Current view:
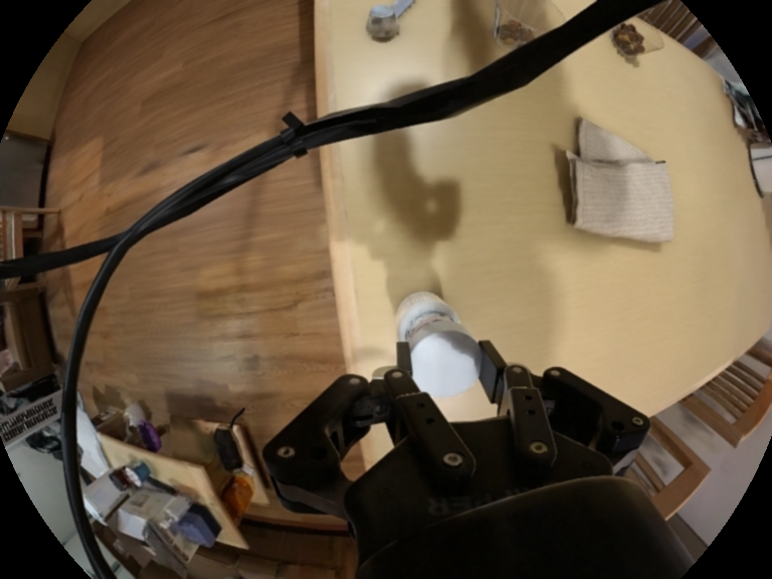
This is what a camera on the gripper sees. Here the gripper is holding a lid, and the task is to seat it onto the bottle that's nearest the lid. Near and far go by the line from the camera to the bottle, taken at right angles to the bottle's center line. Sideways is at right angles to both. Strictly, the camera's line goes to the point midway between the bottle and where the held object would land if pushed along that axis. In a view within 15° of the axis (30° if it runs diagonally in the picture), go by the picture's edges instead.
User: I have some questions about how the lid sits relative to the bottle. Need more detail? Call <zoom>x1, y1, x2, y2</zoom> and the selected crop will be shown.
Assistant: <zoom>390, 300, 500, 410</zoom>
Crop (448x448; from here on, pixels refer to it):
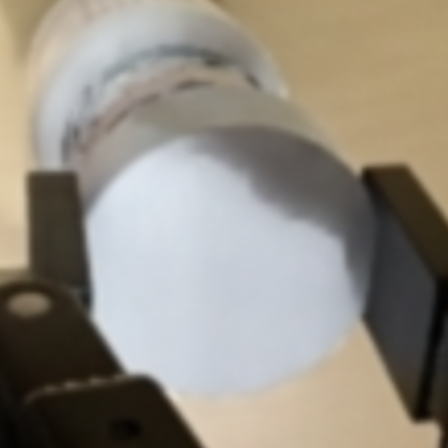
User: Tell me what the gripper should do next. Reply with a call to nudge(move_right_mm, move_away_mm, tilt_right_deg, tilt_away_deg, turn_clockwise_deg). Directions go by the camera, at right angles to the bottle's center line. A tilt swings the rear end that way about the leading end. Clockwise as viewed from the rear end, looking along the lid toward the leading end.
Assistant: nudge(-0.2, -0.1, 4, -4, 0)
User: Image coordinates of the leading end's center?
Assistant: (213, 220)
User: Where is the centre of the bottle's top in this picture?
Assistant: (198, 192)
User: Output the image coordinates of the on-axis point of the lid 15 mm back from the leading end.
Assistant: (227, 265)
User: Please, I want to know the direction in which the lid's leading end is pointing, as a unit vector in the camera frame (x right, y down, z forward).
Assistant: [0.05, -0.22, 0.98]
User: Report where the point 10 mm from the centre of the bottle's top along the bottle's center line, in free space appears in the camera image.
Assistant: (208, 212)
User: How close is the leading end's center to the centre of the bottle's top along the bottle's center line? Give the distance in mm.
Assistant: 13.8 mm
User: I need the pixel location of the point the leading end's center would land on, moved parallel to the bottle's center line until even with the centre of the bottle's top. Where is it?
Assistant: (199, 192)
